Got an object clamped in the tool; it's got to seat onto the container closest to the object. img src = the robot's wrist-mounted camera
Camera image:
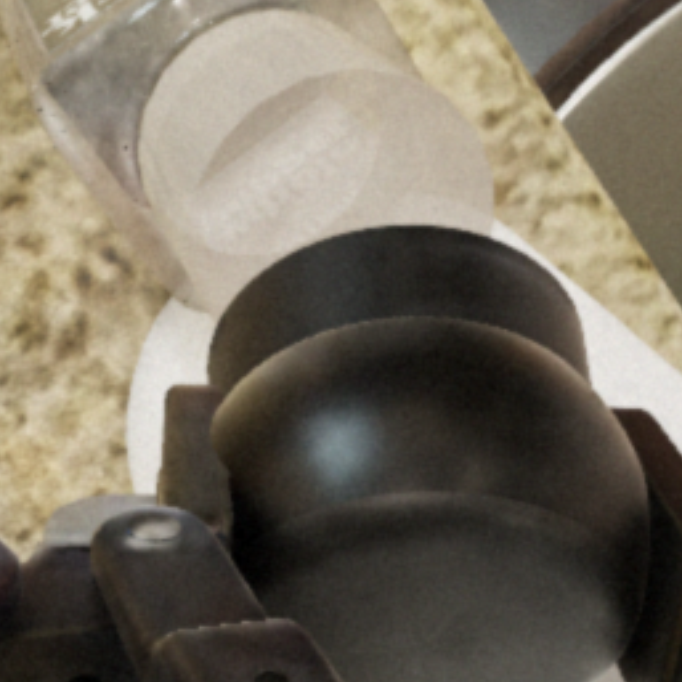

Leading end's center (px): (391, 366)
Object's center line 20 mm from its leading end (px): (402, 485)
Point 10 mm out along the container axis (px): (365, 253)
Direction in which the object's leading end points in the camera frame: [0.07, -0.75, 0.66]
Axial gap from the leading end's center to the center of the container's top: 12.3 mm
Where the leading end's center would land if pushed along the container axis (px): (362, 330)
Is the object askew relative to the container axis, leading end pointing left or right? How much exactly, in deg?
11.5° right
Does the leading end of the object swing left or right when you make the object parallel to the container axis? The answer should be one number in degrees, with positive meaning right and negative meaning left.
-11.5
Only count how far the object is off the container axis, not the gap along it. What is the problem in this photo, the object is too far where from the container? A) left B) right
B
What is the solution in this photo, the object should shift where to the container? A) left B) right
A
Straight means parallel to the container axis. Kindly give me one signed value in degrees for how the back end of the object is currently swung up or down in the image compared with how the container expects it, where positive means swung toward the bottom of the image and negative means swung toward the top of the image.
+21.0°
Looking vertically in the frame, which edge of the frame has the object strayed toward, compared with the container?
The bottom edge
